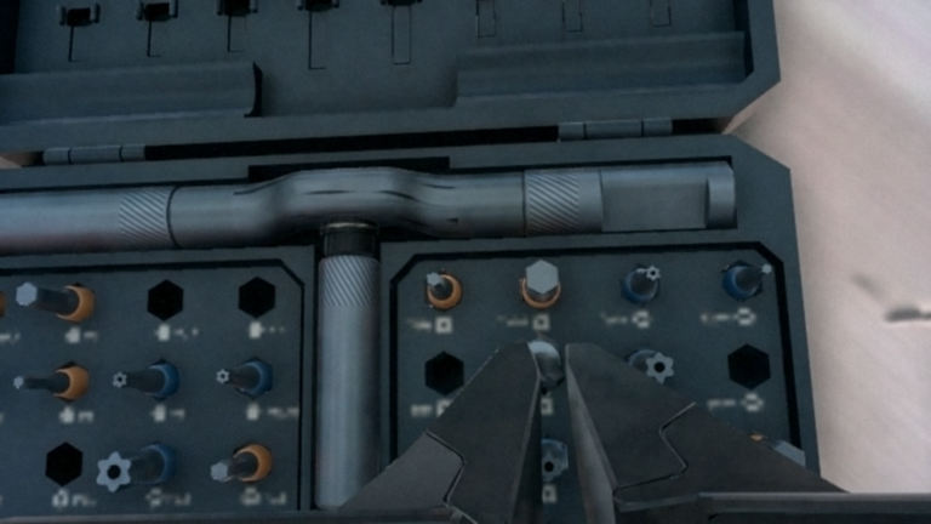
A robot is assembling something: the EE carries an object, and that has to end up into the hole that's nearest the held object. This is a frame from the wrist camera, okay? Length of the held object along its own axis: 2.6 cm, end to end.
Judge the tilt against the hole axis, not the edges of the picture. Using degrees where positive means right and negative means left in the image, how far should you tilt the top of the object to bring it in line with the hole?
-3°

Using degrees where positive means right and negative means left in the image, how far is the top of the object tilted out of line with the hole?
3°

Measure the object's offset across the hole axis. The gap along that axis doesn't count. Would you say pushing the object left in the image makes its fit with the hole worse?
Yes

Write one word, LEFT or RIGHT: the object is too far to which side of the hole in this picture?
LEFT

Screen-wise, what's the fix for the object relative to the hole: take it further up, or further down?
Take it further down on the screen.

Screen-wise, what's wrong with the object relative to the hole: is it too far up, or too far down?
It's too far up on the screen.

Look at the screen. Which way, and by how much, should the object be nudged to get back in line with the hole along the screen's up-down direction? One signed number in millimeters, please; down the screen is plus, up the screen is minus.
+3 mm

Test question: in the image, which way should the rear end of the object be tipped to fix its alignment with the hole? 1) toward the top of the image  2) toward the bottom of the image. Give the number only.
1
